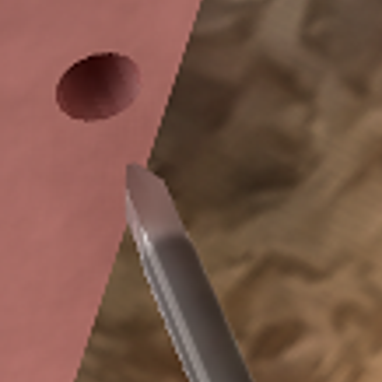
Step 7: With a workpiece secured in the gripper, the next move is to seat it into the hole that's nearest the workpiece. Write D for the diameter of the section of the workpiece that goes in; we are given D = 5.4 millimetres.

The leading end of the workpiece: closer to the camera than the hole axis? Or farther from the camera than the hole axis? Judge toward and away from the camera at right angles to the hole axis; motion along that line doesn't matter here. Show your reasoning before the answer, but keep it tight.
Leading end at [130, 166], hole at [99, 87]
Gap along the axis ≈ 8.5 mm
Pushed straight in, it lands at [105, 109]
Its miss has a component of 23.0 px farther from the camera
Scale that way ≈ 7.18 px/mm
Offset = 23.0 / 7.18 = 3.2 mm
Final answer: farther
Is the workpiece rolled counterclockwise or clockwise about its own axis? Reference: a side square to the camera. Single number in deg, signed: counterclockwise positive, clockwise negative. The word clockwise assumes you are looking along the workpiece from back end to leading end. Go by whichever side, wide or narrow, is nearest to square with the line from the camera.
-17
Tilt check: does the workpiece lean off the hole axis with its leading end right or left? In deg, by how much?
right, 1°
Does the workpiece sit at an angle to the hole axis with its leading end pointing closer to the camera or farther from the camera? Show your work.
If it were straight, the workpiece would be seen about 47° from end-on
It's seen about 42° from end-on
Its back end leans 47 - 42 = 5° closer to the camera, so its leading end points farther from the camera
Final answer: farther
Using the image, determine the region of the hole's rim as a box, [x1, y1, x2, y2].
[55, 52, 142, 121]
